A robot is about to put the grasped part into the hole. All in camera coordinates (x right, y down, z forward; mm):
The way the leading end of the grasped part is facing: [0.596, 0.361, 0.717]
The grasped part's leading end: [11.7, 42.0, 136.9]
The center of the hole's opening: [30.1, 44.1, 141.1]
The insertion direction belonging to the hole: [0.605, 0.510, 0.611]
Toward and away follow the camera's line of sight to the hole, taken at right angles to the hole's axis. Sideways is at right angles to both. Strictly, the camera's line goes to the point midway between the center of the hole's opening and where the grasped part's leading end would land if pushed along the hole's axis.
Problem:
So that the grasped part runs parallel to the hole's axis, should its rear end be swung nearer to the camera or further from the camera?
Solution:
further
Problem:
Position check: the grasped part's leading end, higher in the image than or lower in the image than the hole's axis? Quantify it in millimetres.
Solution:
lower, 9 mm
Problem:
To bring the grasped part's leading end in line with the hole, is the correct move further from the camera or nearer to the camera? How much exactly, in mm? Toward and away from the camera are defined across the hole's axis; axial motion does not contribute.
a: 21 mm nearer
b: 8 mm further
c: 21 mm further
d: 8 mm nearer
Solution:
d
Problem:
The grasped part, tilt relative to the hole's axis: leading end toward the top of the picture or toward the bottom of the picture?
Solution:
up
